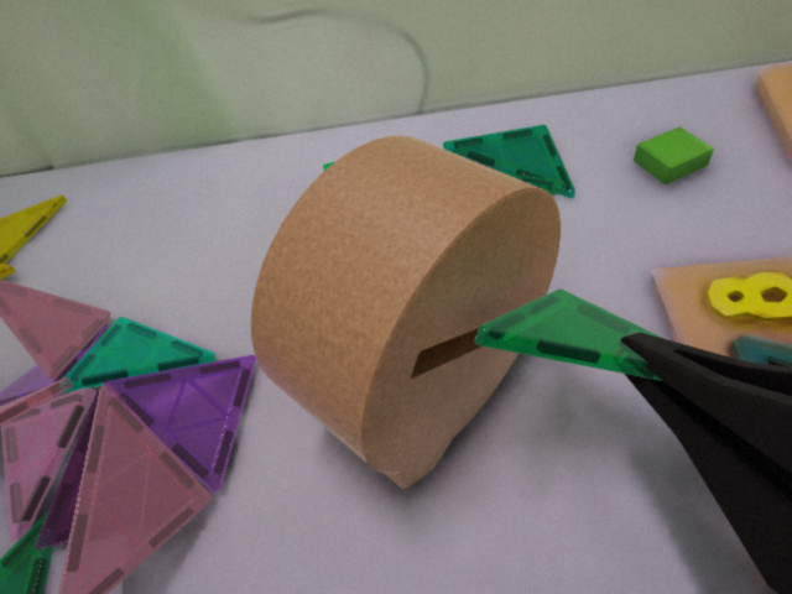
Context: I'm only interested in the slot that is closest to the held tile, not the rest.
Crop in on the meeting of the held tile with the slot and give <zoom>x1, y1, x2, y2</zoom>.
<zoom>370, 120, 790, 540</zoom>
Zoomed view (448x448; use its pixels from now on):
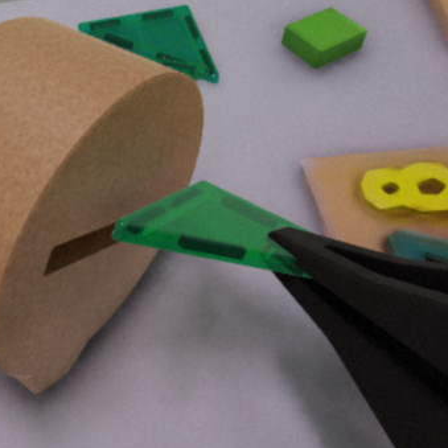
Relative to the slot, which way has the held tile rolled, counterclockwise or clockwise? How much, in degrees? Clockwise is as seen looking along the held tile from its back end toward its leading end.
1 degree clockwise
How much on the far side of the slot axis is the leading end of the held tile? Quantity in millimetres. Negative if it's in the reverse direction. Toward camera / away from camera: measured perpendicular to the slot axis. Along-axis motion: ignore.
-10.3
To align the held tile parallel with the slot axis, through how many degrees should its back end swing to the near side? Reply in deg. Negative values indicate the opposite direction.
+3
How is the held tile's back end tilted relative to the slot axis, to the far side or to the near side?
far side
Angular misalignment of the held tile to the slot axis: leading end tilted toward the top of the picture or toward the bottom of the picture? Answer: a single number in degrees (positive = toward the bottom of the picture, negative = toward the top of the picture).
+1
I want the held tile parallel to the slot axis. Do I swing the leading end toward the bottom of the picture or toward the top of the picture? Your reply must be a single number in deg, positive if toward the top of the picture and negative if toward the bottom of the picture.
+1
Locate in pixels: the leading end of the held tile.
(162, 203)
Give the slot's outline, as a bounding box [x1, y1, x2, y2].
[42, 202, 165, 277]
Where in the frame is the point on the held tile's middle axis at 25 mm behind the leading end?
(235, 241)
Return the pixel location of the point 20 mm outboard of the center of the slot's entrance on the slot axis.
(161, 264)
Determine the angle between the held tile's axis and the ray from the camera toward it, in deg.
75
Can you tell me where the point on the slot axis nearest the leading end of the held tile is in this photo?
(144, 253)
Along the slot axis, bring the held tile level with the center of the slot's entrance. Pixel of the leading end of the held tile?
(128, 185)
